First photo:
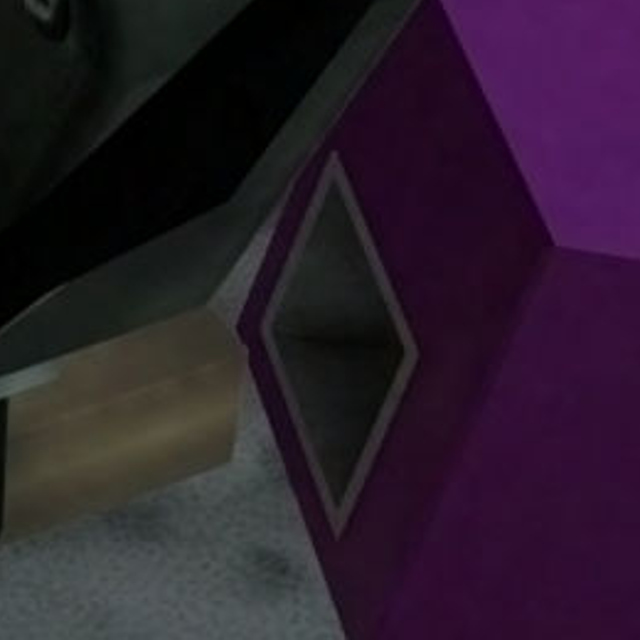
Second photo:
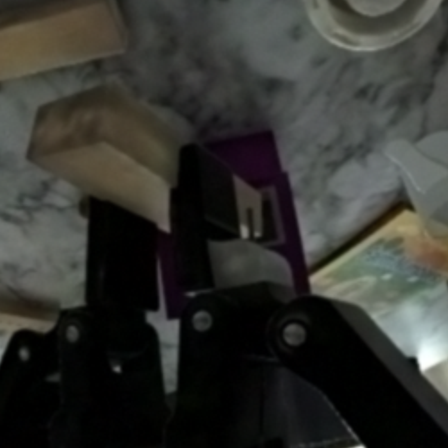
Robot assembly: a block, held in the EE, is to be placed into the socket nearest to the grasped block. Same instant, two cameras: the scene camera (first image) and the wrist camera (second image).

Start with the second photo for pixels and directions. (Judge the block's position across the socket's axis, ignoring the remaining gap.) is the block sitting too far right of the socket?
no
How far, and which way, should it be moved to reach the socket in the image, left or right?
0.7 mm right
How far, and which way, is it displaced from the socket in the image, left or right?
0.7 mm left
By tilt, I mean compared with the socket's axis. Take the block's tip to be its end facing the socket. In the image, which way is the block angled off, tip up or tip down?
Tip down
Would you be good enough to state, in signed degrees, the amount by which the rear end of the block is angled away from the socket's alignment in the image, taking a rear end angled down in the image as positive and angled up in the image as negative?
-14°
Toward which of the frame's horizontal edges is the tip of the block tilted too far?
Toward the bottom edge
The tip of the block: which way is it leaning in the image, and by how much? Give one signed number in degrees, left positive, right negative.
-22°
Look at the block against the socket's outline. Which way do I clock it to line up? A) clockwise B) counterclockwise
B
